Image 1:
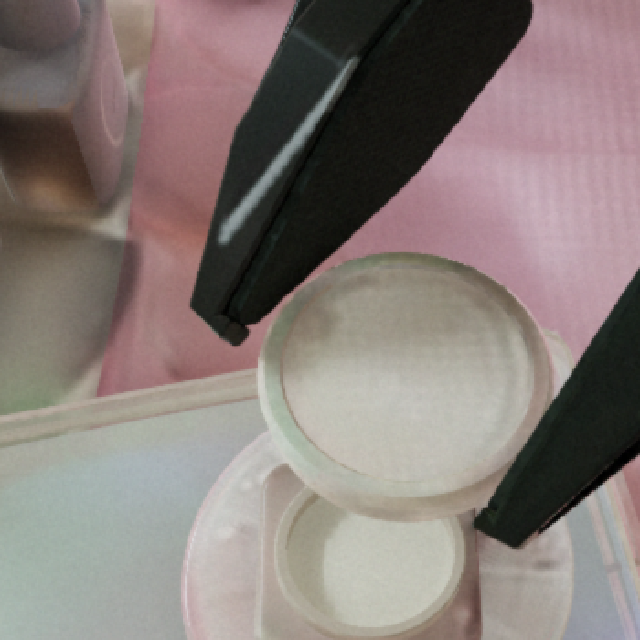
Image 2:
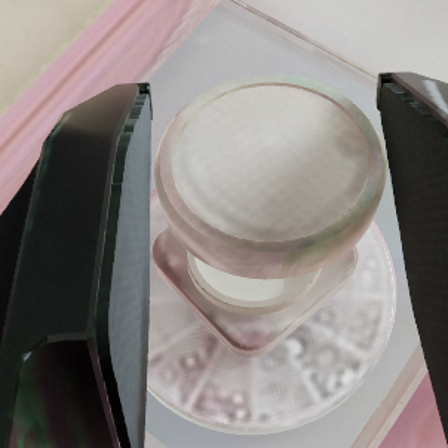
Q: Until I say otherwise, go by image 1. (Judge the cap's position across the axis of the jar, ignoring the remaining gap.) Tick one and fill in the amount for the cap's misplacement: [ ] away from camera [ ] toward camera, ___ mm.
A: Away from camera, 5.4 mm

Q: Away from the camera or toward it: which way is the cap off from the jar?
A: away

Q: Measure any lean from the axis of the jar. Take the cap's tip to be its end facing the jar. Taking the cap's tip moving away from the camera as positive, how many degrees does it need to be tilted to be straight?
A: -4.1°

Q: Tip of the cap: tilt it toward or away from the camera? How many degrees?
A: Toward, 4.1°

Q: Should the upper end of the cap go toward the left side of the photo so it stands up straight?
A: No

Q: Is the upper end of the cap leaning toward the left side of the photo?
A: Yes

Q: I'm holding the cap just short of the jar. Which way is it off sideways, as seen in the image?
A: Right.

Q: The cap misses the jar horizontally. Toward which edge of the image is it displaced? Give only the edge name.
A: right
